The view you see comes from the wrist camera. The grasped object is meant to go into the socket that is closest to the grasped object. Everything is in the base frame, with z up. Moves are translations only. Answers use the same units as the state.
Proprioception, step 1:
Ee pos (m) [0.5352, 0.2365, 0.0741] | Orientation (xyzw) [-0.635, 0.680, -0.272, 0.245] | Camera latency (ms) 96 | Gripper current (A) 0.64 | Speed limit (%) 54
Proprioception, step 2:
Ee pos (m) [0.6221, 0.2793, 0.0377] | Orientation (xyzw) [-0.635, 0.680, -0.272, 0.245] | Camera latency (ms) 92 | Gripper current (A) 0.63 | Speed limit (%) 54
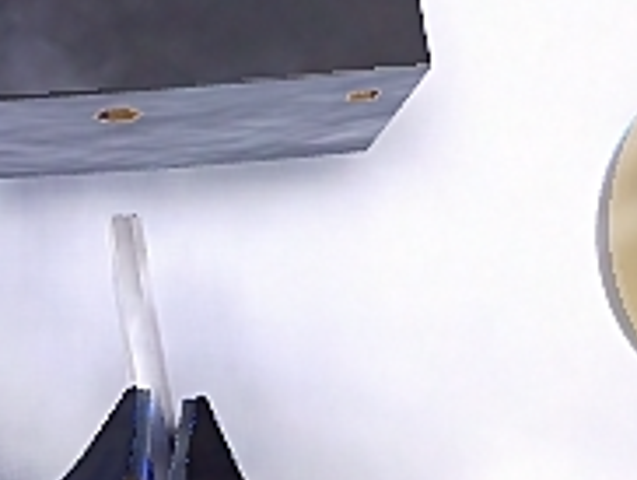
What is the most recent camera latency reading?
92 ms
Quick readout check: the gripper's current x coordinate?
0.6221 m
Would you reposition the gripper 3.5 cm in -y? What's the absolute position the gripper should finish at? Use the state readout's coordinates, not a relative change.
[0.6221, 0.2443, 0.0377]
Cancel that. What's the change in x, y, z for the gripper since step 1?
[0.0869, 0.0428, -0.0364]
